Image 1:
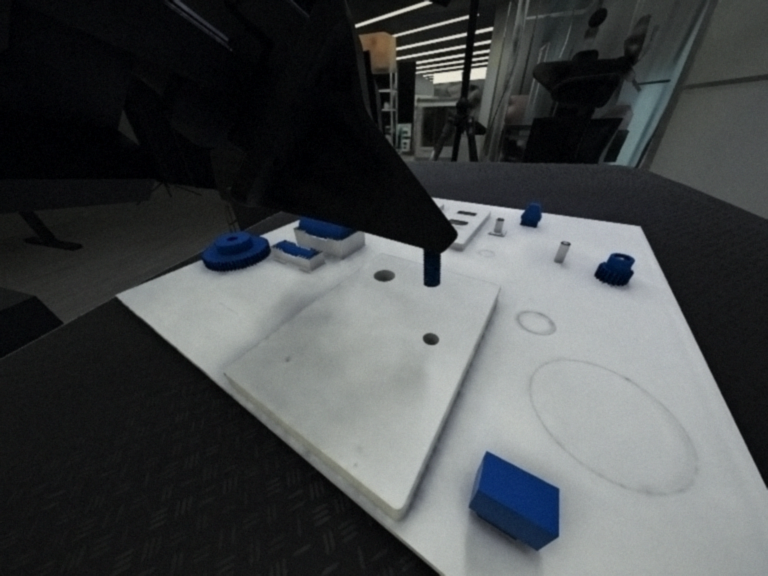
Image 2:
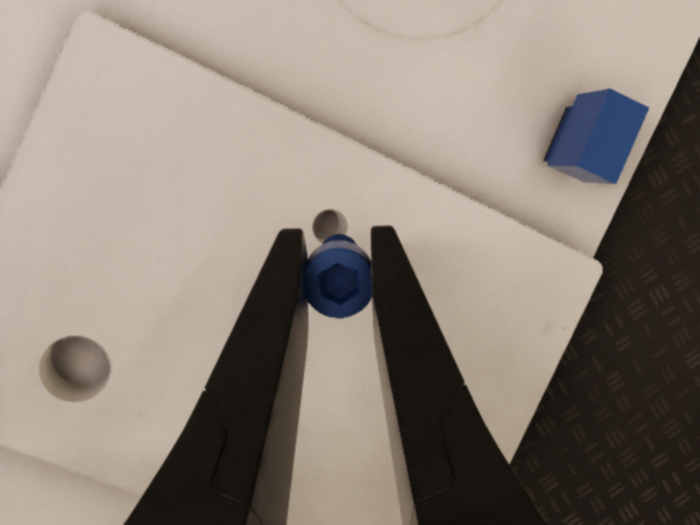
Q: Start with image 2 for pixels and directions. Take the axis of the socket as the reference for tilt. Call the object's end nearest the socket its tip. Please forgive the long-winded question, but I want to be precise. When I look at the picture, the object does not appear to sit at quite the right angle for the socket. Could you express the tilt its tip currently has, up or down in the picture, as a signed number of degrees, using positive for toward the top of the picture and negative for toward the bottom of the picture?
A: +4°

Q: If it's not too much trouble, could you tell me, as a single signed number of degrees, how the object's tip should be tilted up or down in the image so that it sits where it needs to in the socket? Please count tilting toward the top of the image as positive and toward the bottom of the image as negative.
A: -4°

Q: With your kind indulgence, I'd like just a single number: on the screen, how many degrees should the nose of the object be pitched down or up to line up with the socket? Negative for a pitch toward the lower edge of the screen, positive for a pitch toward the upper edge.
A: -4°

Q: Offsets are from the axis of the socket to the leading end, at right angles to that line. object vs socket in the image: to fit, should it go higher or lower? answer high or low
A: high

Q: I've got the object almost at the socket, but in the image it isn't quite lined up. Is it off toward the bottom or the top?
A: bottom

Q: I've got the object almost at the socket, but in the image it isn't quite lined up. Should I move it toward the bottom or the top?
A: top

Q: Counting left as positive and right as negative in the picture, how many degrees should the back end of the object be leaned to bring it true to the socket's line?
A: -9°

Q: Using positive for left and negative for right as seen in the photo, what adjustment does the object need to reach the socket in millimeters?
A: -3.4 mm

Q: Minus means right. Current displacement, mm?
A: 3.4 mm
